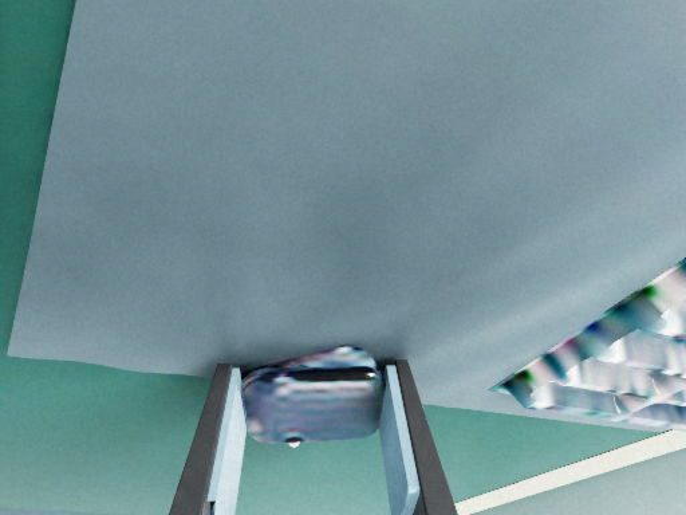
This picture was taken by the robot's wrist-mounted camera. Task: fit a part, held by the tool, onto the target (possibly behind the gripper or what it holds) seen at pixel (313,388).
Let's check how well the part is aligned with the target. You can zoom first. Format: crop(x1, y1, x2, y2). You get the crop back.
crop(190, 230, 470, 510)
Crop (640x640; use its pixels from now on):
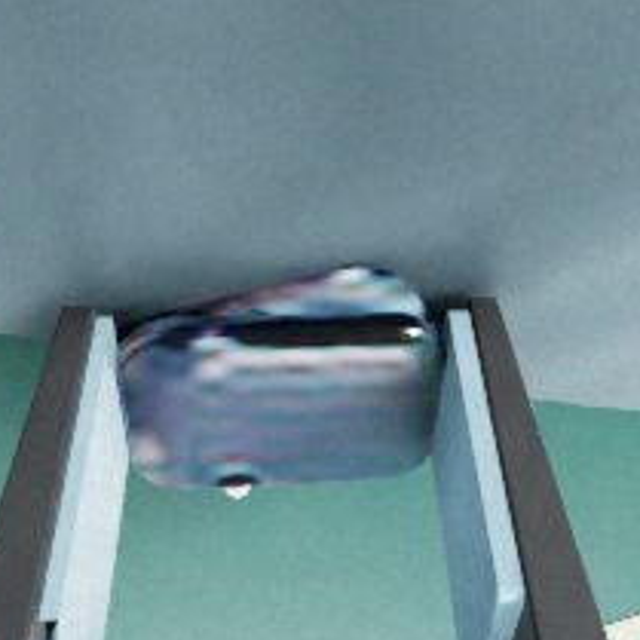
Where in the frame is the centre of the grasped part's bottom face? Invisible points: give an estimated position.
[283, 391]
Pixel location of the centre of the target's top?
[282, 364]
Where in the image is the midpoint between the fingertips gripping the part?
[283, 374]
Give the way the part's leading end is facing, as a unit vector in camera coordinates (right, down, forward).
[-0.07, -0.59, 0.81]
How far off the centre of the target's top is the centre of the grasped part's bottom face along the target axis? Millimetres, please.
4 mm
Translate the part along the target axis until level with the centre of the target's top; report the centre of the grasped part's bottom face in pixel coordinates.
[282, 364]
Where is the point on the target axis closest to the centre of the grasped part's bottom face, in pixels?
[283, 390]
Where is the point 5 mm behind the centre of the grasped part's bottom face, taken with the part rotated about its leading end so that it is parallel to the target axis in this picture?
[284, 425]
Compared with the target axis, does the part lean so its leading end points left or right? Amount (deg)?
Right, 1°
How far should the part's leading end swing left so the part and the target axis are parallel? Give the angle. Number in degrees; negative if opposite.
+1
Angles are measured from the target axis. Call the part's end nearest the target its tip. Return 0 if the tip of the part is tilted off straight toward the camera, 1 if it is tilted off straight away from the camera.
1
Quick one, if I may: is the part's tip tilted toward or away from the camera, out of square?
Away
